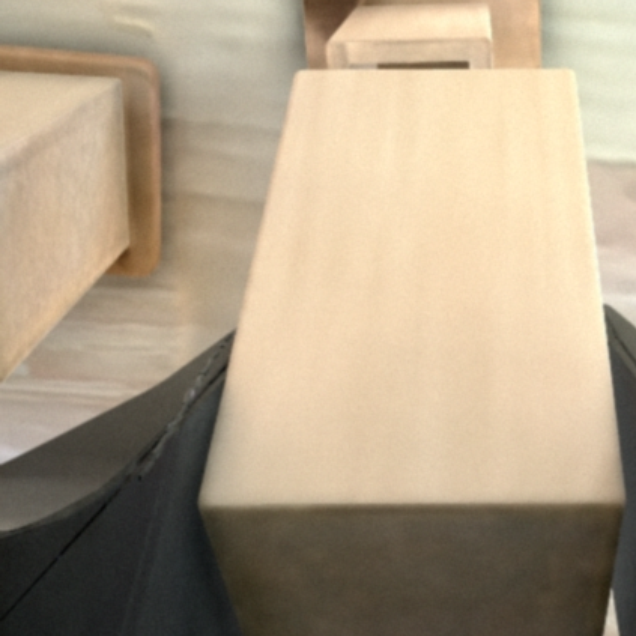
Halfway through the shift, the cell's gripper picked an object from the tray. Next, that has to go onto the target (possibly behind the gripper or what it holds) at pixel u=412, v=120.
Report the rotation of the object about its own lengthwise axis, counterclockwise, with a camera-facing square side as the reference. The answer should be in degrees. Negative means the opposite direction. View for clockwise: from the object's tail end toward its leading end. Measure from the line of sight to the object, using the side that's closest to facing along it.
+4
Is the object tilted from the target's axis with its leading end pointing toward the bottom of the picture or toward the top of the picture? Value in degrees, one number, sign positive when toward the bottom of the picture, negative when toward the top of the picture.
-22
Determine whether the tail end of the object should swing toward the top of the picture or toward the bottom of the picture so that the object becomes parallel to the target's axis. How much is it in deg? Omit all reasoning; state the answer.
up, 22 degrees
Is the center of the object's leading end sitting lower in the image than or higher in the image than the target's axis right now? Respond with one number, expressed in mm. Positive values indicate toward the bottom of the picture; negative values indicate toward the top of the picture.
+2.7
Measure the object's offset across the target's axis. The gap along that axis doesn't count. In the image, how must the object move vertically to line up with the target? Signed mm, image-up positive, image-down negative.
+2.7 mm
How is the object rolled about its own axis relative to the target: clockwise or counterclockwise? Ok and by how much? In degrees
clockwise, 1 degree
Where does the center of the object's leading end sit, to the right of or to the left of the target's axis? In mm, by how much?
right, 6.4 mm
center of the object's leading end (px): (440, 180)
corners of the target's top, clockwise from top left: (323, 40), (493, 35), (496, 196), (335, 200)
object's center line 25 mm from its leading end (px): (435, 286)
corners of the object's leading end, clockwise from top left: (293, 68), (575, 64), (564, 274), (327, 277)
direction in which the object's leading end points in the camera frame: [0.00, -0.69, 0.73]
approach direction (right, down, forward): [0.00, -0.36, 0.93]
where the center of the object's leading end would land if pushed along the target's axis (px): (445, 134)
